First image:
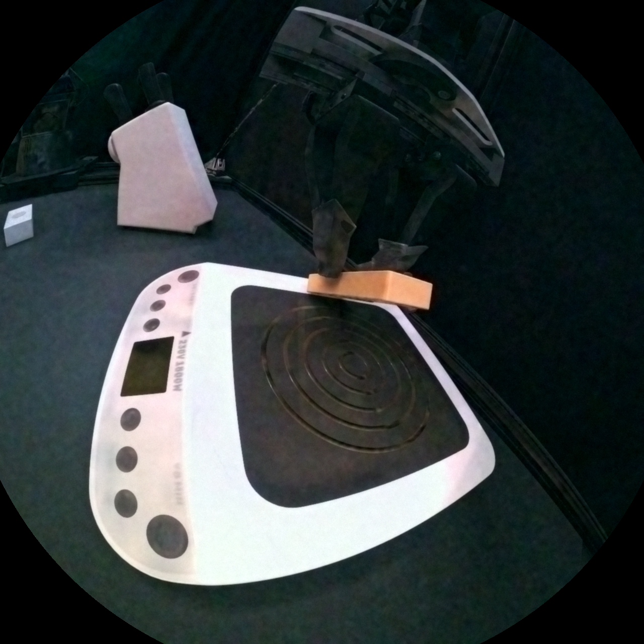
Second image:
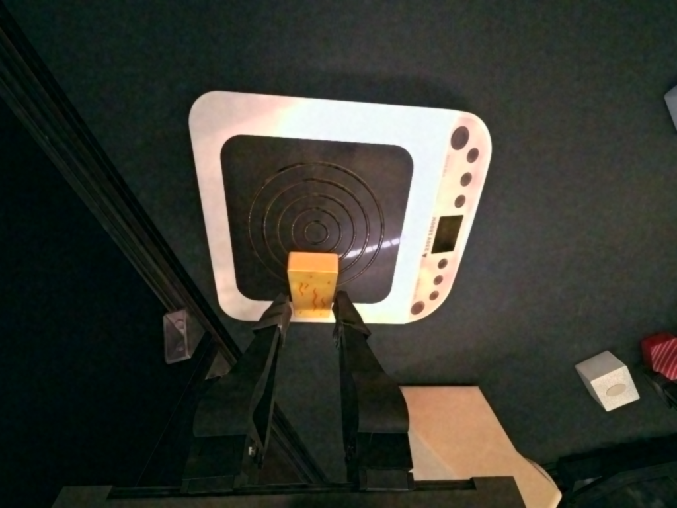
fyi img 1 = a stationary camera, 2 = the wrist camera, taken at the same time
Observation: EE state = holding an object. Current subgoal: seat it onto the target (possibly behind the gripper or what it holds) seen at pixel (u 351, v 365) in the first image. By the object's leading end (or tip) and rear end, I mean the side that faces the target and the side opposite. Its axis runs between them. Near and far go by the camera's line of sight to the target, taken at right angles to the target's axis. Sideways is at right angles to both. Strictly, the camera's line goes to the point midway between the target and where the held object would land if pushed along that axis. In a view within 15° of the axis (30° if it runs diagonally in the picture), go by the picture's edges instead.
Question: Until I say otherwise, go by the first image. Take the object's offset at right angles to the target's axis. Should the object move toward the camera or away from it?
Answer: toward
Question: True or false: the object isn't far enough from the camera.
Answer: False
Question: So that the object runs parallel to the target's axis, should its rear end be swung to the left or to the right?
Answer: Right
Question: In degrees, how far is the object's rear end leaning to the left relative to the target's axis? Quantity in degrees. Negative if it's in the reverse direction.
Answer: 21
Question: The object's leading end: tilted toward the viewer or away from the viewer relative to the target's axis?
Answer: Toward
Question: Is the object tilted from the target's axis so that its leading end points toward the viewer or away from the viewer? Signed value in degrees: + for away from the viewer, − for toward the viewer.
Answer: -25
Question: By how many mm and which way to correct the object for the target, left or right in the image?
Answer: 14.6 mm right
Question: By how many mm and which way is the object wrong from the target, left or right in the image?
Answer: 14.6 mm left
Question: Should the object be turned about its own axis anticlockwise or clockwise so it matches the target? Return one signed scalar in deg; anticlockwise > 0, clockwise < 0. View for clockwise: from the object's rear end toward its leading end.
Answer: 1
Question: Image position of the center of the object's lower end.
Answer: (355, 299)
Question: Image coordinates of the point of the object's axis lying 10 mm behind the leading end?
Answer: (359, 280)
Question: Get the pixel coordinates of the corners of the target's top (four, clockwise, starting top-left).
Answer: (202, 261), (390, 295), (504, 462), (199, 589)
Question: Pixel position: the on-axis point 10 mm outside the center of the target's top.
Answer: (361, 350)
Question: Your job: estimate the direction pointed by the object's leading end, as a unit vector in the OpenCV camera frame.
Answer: [-0.16, 0.98, 0.09]
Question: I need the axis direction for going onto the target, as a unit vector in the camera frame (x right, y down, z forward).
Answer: [-0.37, 0.75, 0.55]
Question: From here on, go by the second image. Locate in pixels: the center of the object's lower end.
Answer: (313, 281)
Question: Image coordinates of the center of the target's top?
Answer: (319, 232)
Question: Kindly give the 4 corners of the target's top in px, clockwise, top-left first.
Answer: (179, 86), (458, 108), (407, 324), (220, 321)
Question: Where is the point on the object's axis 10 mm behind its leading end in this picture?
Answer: (312, 296)
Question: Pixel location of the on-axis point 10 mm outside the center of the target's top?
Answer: (319, 238)
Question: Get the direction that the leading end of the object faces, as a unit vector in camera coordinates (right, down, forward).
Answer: [0.00, -0.86, 0.51]
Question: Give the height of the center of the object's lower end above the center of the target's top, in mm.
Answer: 20.5 mm
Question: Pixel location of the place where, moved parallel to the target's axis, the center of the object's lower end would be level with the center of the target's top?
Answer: (314, 265)
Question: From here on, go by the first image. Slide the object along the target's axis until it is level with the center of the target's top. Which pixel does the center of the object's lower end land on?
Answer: (339, 329)
